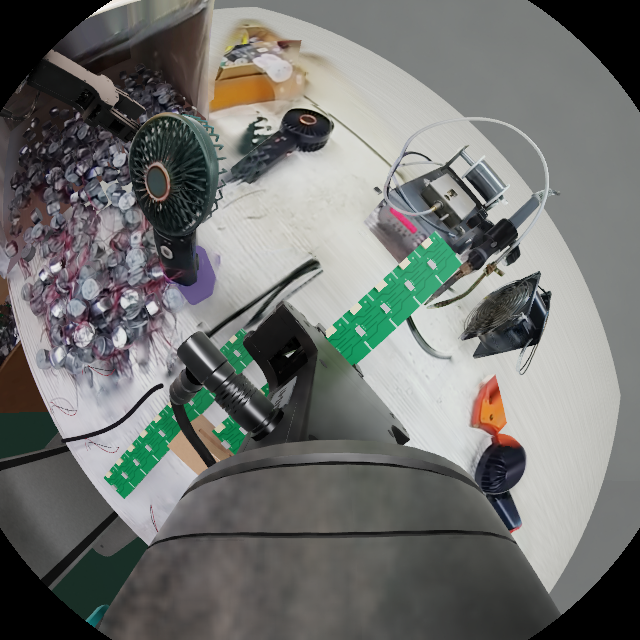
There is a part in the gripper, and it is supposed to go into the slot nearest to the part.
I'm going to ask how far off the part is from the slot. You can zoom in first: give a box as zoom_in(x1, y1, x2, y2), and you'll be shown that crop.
zoom_in(160, 410, 260, 510)
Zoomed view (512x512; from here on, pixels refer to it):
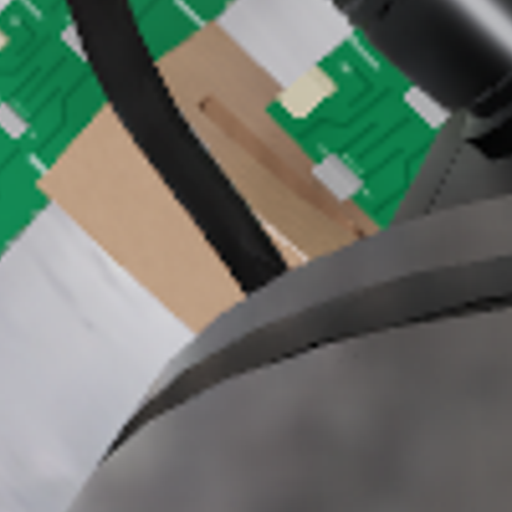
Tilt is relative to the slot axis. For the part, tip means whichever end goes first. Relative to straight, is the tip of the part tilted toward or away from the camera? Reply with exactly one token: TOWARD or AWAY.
AWAY
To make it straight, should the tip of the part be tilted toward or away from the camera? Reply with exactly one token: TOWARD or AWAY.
TOWARD
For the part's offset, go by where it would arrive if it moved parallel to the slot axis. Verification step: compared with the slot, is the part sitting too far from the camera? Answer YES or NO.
YES
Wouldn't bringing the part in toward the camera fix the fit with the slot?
Yes
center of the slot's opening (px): (283, 174)
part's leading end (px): (331, 182)
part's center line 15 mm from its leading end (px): (389, 135)
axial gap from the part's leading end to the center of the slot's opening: 3.2 mm
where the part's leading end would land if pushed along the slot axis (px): (318, 194)
